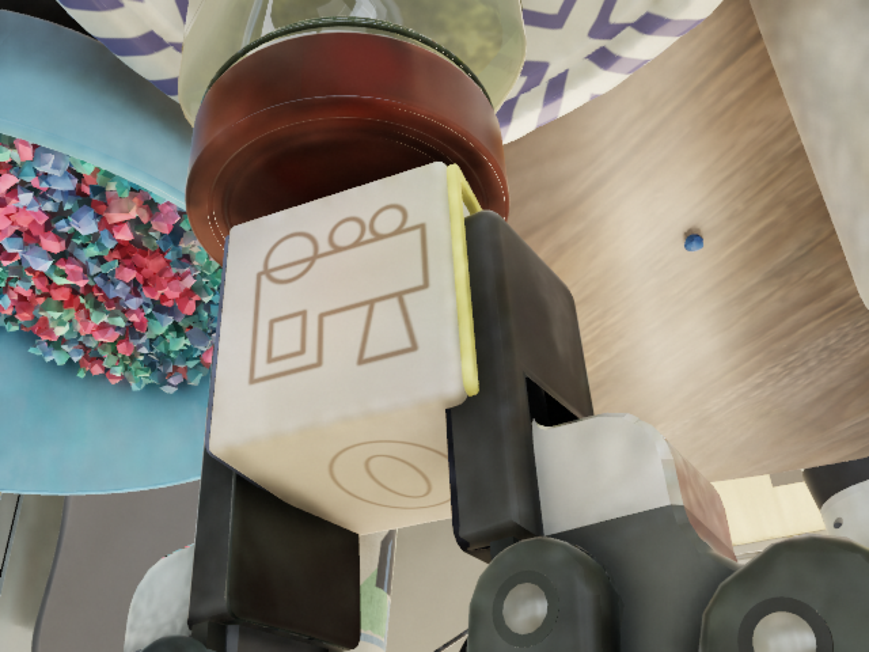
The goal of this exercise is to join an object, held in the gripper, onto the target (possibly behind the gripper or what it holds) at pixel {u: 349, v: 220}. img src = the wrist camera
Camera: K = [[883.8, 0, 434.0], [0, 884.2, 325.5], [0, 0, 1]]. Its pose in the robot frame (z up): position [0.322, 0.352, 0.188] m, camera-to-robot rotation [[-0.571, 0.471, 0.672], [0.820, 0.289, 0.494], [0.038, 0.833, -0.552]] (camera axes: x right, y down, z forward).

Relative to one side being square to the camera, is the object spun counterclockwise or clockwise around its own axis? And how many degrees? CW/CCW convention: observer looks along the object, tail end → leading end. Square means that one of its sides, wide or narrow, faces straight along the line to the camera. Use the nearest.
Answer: counterclockwise, 23 degrees
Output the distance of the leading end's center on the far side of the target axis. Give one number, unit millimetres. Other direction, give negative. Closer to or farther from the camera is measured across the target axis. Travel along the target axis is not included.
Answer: -2.4
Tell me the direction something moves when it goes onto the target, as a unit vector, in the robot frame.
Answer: [0.00, 0.00, -1.00]
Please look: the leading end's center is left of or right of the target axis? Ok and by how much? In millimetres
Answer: right, 5.0 mm
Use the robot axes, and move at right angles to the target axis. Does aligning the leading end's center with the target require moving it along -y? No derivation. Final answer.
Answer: yes
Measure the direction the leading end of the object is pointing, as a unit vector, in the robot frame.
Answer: [0.00, -0.01, -1.00]
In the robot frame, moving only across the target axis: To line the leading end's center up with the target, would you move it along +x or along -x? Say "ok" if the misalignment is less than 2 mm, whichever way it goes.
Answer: +x
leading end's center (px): (387, 261)
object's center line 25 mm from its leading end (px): (392, 437)
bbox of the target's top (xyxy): [184, 98, 510, 311]
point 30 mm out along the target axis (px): (346, 416)
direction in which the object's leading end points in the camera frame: [-0.05, -0.84, 0.55]
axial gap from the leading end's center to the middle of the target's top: 8.9 mm
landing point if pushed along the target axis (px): (387, 209)
